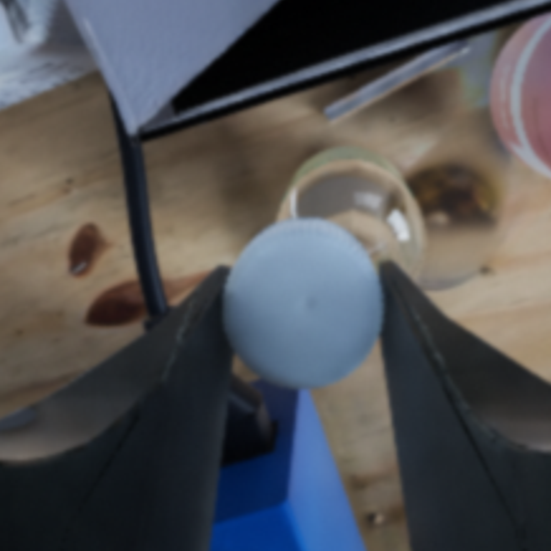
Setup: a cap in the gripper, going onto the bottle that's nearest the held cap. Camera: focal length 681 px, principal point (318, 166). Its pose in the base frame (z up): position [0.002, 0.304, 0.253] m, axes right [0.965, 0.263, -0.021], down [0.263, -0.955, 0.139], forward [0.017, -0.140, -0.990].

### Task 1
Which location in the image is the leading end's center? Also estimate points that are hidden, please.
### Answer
(304, 287)

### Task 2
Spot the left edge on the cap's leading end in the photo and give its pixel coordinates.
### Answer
(233, 286)

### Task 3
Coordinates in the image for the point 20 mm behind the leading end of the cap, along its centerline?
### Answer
(302, 307)

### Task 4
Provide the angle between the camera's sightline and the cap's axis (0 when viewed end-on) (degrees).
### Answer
11°

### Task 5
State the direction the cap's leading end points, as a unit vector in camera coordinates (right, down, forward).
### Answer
[0.00, -0.02, 1.00]

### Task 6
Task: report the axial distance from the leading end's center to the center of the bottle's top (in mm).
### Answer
6.3 mm

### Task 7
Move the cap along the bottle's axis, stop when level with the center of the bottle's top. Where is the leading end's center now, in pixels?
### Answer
(305, 279)

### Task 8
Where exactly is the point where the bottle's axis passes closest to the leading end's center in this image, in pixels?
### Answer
(353, 291)

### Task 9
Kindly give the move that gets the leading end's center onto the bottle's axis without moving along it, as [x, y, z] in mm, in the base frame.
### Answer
[10.7, 2.0, 0.0]

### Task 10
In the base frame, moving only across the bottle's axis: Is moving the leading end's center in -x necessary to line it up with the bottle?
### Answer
no

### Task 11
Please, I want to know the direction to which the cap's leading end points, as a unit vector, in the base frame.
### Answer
[0.01, -0.13, -0.99]

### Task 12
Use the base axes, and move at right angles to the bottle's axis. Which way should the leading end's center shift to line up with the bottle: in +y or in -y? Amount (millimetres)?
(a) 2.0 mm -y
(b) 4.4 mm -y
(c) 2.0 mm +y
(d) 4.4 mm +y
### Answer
c

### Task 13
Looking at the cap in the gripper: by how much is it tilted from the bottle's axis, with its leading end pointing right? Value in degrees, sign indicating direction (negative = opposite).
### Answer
-1

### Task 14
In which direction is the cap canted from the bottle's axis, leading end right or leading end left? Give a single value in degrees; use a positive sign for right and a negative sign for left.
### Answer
-1

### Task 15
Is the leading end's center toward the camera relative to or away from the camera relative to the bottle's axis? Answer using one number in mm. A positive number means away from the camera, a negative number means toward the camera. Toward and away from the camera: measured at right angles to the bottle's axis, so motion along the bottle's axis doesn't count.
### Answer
-0.8

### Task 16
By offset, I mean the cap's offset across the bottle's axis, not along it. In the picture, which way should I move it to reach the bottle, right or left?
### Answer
right

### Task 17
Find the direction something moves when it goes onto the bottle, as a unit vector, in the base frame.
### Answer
[0.00, 0.00, -1.00]

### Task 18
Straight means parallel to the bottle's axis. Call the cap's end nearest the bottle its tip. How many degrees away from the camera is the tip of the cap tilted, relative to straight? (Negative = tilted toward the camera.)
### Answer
7°

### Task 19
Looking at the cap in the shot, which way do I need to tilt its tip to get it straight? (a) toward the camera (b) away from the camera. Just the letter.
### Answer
a
